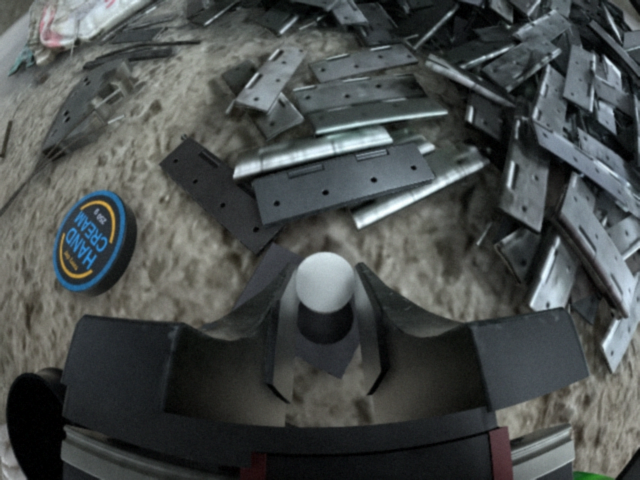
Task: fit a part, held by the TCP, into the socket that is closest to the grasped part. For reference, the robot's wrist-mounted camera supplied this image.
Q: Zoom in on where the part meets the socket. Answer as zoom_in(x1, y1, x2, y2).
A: zoom_in(240, 220, 410, 390)
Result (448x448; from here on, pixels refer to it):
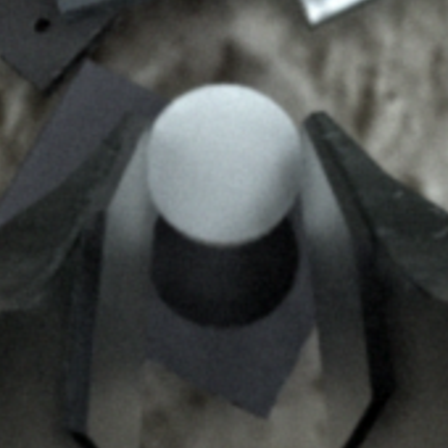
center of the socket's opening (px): (222, 249)
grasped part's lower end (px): (224, 173)
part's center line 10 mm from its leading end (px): (223, 165)
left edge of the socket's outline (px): (142, 248)
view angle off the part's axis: 8 deg
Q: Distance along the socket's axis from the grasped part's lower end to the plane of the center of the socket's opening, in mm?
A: Unclear from nearly end-on: roughly 0 to 16 mm. A look from the side would settle it.
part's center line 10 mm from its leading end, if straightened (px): (223, 161)
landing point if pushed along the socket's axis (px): (224, 179)
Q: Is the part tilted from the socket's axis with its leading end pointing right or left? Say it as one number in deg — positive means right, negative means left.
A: 1
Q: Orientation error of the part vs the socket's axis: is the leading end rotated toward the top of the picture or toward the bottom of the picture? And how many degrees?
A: 5 deg up
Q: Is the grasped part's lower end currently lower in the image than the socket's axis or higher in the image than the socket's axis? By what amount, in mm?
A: 14.7 mm higher
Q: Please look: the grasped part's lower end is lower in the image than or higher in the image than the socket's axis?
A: higher
